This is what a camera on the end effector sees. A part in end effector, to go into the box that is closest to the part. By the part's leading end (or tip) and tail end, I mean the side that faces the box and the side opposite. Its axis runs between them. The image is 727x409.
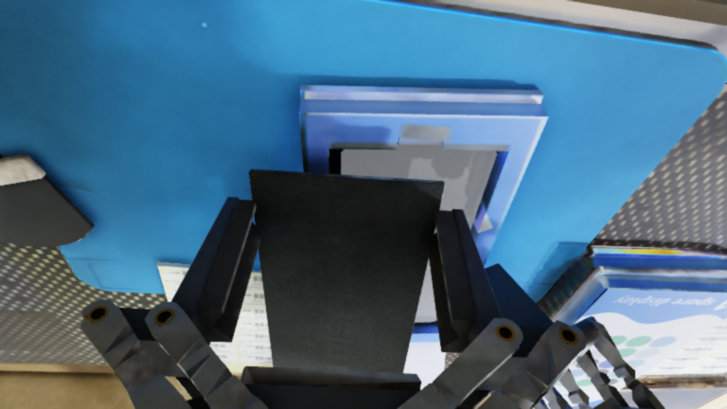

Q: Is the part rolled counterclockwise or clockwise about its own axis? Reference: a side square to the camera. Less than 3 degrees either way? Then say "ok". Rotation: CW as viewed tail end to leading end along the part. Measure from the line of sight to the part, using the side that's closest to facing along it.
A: ok
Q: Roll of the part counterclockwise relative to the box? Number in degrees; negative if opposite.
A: -1
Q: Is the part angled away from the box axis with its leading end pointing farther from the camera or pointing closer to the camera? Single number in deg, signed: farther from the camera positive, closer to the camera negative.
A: +9
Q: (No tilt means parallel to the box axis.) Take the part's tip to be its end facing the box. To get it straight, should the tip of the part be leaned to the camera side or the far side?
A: Lean it 9° to the camera side.
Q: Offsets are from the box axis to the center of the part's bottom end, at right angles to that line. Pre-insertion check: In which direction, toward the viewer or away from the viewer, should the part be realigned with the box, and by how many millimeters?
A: Away from the viewer, 3.4 mm
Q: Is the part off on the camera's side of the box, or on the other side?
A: the camera's side
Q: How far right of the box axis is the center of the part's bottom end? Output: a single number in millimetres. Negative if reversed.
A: -33.9
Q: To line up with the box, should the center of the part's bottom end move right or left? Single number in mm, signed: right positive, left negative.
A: +33.9
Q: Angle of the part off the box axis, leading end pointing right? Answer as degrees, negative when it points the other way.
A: +3
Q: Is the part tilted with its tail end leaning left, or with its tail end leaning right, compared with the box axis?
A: left
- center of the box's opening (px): (399,263)
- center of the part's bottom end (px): (341,311)
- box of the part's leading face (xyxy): [249, 168, 444, 397]
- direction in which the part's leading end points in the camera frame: [0.02, -0.60, 0.80]
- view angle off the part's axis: 52 degrees
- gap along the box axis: 31.3 mm
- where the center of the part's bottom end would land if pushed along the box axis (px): (341,262)
